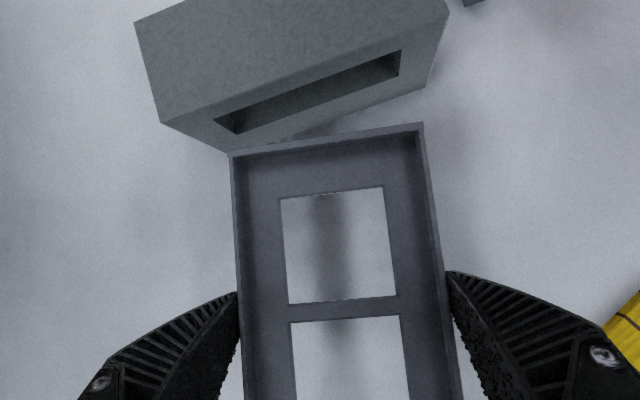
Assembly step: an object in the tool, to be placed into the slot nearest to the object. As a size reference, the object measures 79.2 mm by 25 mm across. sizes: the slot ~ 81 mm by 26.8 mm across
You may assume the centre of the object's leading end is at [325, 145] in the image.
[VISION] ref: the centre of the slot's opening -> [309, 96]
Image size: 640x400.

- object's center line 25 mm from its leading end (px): [331, 202]
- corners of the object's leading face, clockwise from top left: [226, 150], [423, 120], [417, 140], [247, 164]
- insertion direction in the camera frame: [-0.30, -0.95, 0.11]
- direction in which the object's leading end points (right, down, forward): [-0.10, -0.98, 0.16]
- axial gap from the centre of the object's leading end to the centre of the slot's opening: 22.7 mm
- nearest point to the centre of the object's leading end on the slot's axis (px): [325, 145]
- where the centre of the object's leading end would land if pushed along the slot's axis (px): [310, 96]
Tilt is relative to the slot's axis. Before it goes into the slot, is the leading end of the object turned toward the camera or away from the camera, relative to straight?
away
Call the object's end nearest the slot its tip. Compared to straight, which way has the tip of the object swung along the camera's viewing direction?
Away from the camera
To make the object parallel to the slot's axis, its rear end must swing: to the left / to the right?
right
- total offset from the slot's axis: 0.3 mm
